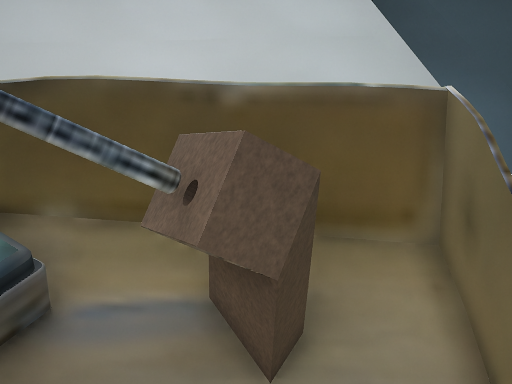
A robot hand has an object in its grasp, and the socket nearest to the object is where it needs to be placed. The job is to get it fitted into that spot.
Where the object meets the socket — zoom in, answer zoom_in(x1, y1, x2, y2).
zoom_in(80, 100, 260, 280)
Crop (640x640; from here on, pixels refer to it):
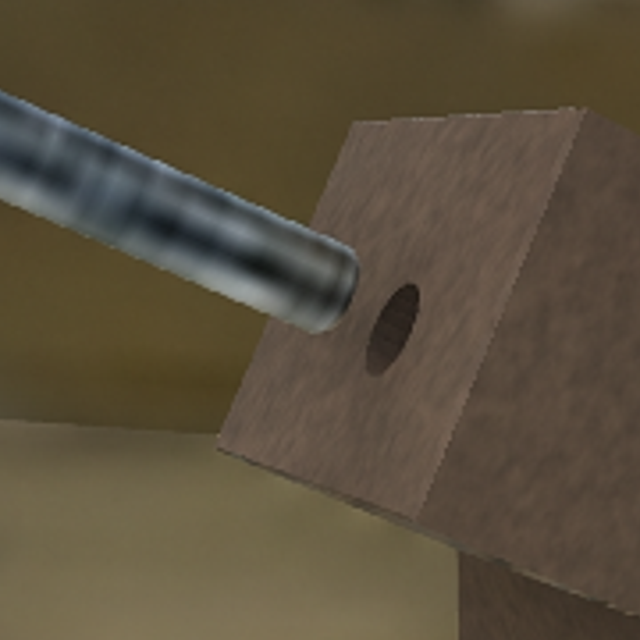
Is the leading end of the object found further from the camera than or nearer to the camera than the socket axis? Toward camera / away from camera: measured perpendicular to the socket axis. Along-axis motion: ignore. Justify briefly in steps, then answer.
Leading end at [343, 295], socket at [391, 329]
Gap along the axis ≈ 5.8 mm
Pushed straight in, it lands at [402, 322]
Its miss has a component of 6.2 px nearer to the camera
Scale that way ≈ 4.18 px/mm
Offset = 6.2 / 4.18 = 1.5 mm
Final answer: nearer
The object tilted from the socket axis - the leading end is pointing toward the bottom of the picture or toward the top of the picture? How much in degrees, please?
up, 1 degree
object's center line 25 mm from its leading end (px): [63, 173]
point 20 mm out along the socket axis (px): [182, 233]
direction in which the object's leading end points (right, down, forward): [0.84, 0.38, 0.38]
